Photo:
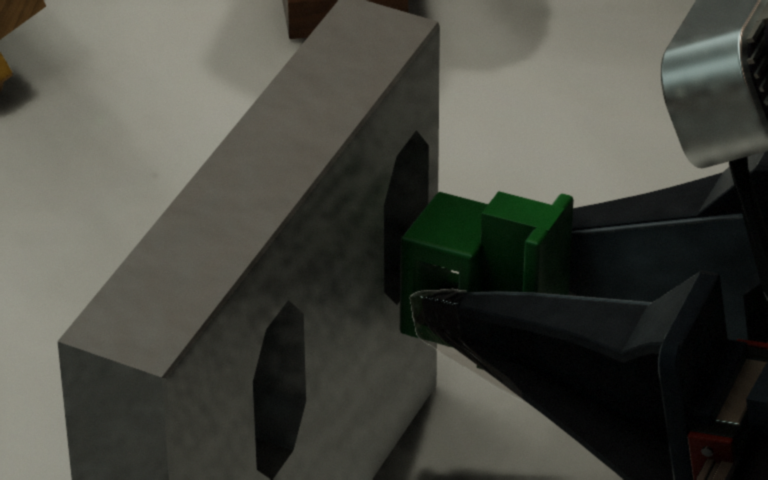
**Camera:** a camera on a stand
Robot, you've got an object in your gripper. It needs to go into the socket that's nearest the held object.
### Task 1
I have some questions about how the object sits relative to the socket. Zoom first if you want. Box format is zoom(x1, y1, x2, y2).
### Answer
zoom(170, 60, 590, 480)
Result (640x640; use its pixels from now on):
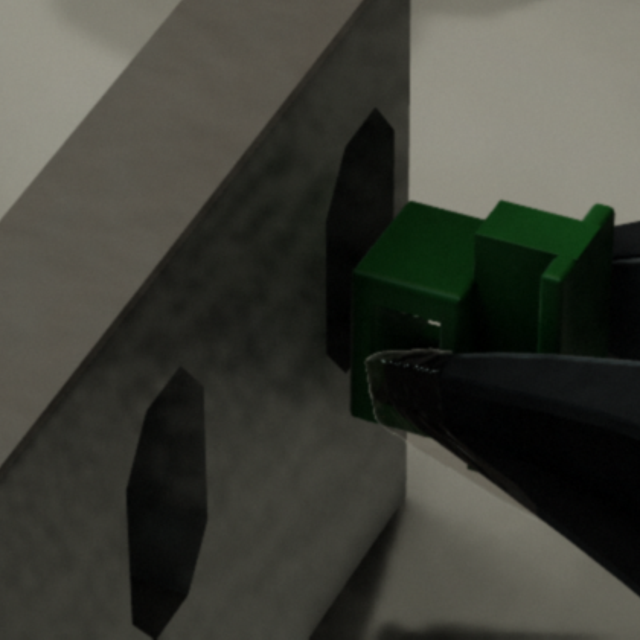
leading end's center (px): [377, 307]
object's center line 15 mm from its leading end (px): [467, 332]
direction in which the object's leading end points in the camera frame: [-0.91, -0.24, 0.33]
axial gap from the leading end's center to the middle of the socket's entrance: 4 mm
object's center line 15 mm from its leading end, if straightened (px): [466, 336]
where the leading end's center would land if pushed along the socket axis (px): [351, 299]
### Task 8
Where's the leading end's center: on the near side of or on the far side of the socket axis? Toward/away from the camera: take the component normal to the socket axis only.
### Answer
far side
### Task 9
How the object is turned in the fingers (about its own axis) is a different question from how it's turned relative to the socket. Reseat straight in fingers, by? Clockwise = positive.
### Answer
-7°
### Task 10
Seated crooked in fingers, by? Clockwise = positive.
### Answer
+7°
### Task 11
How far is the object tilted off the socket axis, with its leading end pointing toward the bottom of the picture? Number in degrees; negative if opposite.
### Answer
3
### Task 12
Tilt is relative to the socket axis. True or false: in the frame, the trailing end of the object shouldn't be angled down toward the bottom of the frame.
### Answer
False
